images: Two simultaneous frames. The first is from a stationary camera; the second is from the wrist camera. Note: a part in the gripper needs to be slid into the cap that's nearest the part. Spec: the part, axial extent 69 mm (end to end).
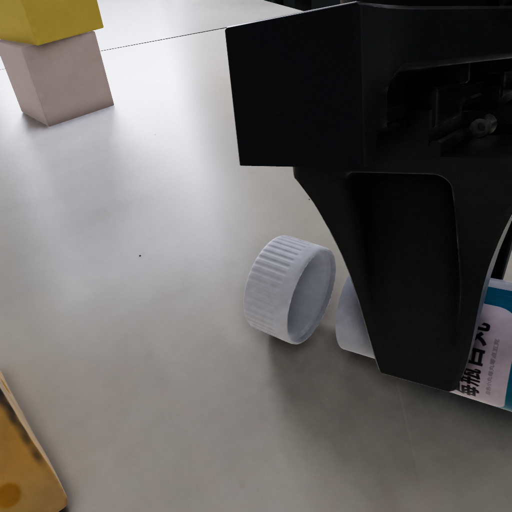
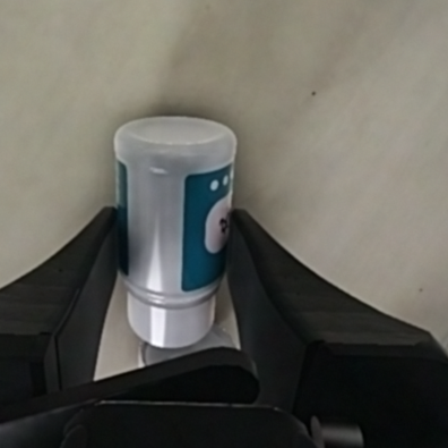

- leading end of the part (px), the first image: [355, 306]
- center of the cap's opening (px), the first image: [312, 297]
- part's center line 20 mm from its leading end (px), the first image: [412, 320]
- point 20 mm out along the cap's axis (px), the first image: [366, 316]
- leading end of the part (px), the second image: [171, 310]
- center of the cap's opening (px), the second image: [188, 347]
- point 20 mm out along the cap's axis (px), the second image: [190, 297]
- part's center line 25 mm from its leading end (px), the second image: [172, 250]
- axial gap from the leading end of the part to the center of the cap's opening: 13 mm
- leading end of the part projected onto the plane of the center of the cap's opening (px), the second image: [170, 343]
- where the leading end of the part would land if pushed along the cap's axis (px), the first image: [321, 293]

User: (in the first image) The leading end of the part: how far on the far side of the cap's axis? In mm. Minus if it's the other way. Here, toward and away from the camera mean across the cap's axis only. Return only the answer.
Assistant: 7

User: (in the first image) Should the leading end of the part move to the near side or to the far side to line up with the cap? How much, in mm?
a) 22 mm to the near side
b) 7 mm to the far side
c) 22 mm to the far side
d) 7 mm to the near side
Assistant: d

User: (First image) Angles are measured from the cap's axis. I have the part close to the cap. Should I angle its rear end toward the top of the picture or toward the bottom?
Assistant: Bottom

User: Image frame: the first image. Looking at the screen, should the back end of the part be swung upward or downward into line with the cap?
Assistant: downward

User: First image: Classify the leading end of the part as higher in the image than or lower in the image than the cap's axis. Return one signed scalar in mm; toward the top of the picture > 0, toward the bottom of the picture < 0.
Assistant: 2

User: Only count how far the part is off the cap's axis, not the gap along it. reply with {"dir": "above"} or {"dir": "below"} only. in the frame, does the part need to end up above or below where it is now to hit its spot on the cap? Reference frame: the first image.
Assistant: {"dir": "below"}

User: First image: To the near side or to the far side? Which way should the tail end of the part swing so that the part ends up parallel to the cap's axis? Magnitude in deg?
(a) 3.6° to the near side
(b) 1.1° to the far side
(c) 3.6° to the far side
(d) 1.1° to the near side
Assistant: c

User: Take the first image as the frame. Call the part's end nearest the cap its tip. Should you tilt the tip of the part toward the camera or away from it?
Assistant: toward
